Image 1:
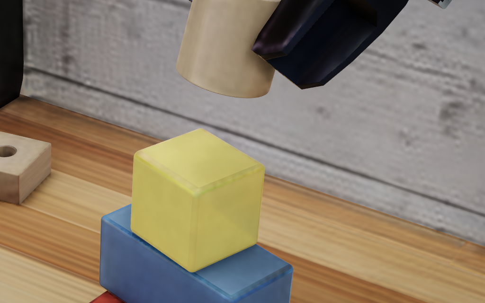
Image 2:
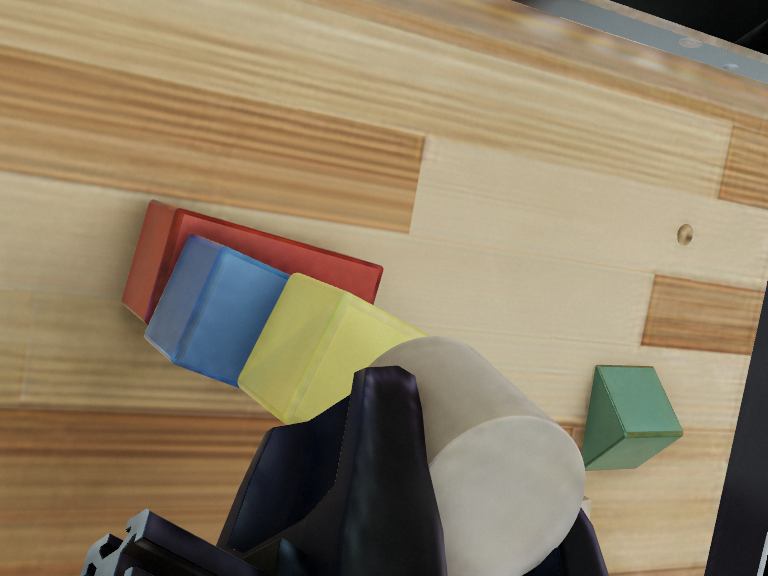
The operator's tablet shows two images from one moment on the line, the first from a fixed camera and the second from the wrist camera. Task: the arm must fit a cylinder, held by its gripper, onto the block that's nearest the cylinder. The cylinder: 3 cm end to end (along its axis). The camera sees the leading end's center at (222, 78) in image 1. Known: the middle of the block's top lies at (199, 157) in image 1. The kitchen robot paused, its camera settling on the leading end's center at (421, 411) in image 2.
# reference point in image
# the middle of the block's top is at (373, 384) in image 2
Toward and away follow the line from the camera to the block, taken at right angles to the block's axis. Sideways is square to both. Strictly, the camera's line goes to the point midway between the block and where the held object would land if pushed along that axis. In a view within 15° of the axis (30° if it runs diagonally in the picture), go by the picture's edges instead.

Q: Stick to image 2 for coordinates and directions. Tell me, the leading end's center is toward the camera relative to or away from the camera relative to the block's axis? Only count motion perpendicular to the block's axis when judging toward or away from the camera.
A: toward
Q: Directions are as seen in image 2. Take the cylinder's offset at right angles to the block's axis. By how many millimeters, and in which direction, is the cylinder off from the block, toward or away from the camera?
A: 7.9 mm toward the camera
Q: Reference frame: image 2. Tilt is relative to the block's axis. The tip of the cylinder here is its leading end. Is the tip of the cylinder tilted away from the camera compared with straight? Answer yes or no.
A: yes
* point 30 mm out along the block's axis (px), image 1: (205, 69)
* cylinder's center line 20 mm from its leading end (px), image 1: (239, 14)
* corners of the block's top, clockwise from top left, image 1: (132, 150), (202, 125), (267, 163), (197, 192)
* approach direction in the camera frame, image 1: [-0.08, 0.87, 0.49]
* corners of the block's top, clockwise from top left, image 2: (347, 292), (457, 350), (398, 471), (282, 422)
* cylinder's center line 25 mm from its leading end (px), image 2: (485, 487)
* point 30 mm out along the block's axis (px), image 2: (451, 429)
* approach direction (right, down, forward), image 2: [-0.47, -0.17, 0.87]
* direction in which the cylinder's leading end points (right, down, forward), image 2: [-0.34, -0.32, 0.88]
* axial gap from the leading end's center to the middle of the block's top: 30.3 mm
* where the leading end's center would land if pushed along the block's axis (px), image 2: (344, 368)
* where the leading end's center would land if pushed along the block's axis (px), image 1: (215, 168)
